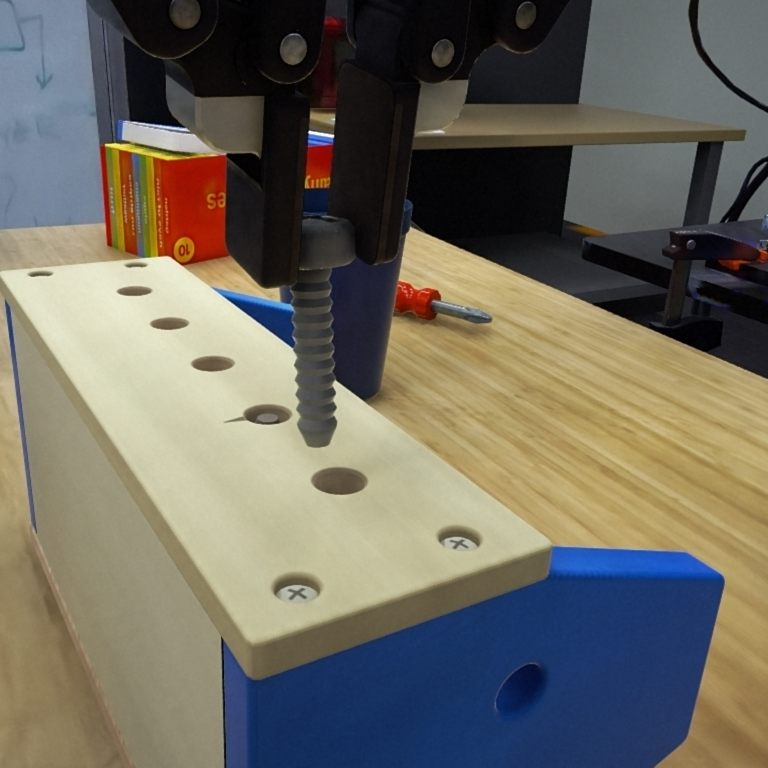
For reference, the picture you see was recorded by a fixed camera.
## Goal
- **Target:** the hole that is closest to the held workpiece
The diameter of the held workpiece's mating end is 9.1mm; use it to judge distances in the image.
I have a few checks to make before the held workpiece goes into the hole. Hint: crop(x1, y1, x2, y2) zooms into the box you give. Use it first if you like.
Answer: crop(210, 300, 460, 550)
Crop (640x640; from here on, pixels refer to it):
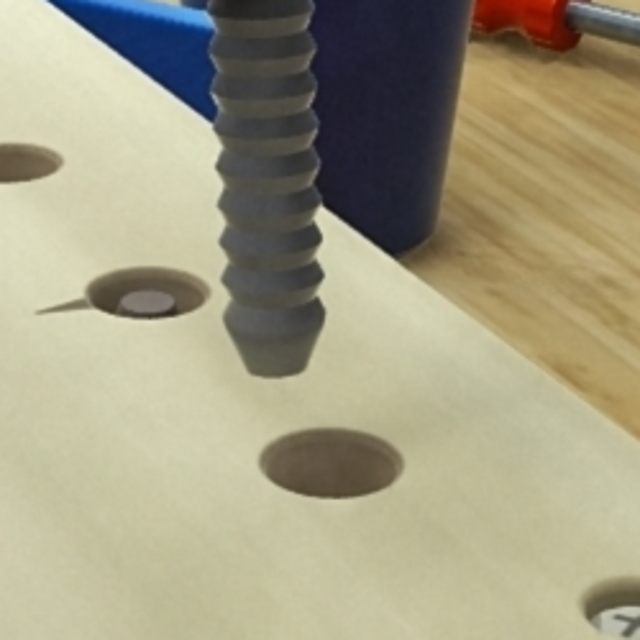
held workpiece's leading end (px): (276, 367)
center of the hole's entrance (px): (331, 461)
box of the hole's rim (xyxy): [263, 429, 398, 495]
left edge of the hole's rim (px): (263, 459)
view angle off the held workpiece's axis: 70°
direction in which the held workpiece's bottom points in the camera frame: [0.02, 0.96, 0.29]
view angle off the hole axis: 61°
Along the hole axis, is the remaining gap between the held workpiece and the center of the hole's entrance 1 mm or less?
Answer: no
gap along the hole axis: 10 mm
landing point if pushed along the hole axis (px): (274, 464)
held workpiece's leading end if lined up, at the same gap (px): (335, 364)
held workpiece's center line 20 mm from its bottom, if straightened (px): (282, 156)
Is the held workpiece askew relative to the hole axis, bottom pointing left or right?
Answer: right
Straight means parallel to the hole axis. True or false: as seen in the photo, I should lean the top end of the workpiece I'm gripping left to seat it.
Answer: False
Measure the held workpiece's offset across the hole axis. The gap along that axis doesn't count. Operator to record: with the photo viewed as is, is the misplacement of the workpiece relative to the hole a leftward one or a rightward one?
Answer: Leftward
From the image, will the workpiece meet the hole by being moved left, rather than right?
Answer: No
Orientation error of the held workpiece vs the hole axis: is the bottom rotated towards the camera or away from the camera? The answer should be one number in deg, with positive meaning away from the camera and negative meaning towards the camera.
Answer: -6
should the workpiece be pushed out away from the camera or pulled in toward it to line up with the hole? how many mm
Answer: pushed out away from the camera, 1 mm
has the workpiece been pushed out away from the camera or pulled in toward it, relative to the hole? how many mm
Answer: pulled in toward the camera, 1 mm
